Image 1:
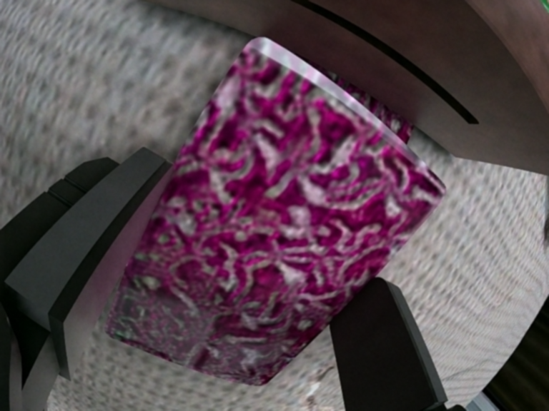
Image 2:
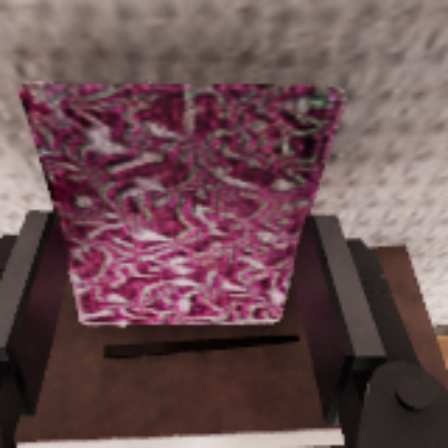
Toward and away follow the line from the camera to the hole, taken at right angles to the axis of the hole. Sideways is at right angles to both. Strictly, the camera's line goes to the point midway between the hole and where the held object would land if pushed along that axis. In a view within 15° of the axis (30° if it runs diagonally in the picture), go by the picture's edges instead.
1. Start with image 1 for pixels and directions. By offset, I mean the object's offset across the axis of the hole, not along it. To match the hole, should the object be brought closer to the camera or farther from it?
Closer

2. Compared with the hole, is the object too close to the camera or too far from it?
Too far

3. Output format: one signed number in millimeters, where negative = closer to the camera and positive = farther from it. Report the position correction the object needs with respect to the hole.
-3.9

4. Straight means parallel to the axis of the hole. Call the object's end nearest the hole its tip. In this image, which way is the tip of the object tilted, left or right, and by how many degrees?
Right, 11 degrees

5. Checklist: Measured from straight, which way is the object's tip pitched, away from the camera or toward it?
The tip is pitched 2° toward the camera.

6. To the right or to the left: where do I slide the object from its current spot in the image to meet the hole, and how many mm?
To the left, 2.1 mm

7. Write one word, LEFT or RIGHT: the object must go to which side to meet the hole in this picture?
LEFT

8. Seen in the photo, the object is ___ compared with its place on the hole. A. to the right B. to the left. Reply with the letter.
A
